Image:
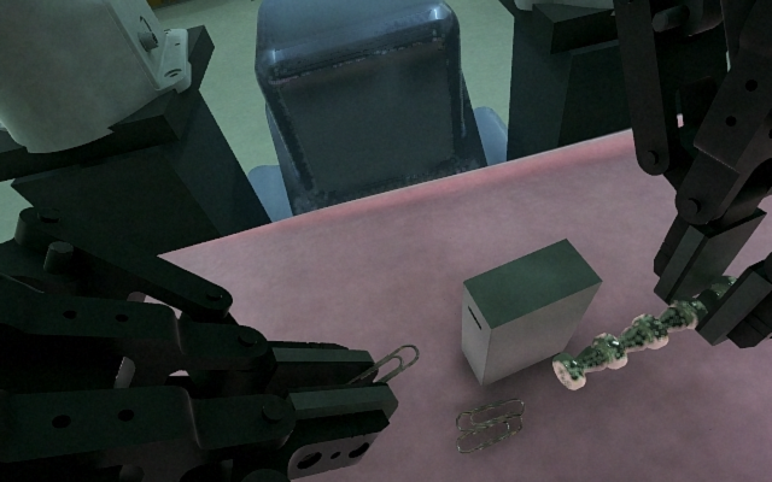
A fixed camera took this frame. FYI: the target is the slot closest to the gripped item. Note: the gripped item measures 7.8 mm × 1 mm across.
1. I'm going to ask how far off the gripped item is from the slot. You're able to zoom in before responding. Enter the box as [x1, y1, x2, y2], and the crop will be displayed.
[300, 180, 510, 390]
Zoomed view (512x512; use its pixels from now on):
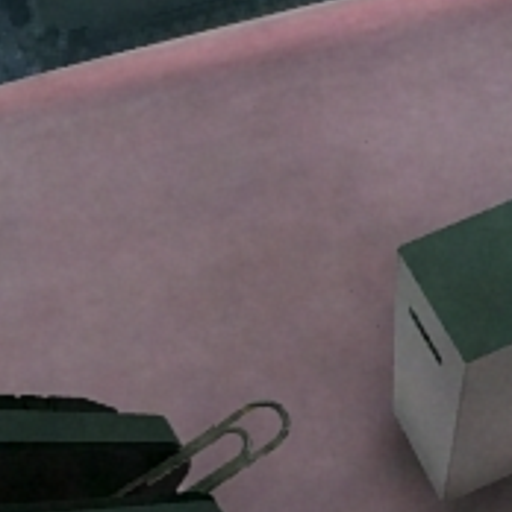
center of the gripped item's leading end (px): (285,409)
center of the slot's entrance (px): (425,336)
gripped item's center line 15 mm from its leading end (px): (188,473)
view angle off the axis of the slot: 76.7°
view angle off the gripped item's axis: 83.9°
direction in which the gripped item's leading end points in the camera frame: [0.85, -0.50, 0.18]
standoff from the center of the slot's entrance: 23 mm
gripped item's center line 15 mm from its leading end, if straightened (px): (179,455)
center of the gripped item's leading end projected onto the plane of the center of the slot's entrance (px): (440,343)
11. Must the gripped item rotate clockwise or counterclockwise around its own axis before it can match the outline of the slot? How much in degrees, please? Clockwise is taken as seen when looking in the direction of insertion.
clockwise, 14.5°
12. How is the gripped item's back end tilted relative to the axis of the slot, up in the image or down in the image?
down
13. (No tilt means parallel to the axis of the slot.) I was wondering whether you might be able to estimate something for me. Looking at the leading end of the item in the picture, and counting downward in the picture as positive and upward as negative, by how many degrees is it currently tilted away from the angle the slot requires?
-9.6°
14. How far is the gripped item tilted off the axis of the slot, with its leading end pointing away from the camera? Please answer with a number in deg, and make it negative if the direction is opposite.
1.7
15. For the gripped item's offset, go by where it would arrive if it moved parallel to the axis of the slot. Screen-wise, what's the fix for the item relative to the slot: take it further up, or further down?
Take it further up on the screen.
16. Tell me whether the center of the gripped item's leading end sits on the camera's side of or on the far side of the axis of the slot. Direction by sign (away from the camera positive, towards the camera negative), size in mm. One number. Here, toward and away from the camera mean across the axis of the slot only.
-6
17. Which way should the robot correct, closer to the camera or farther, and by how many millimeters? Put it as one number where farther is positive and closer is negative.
+6 mm
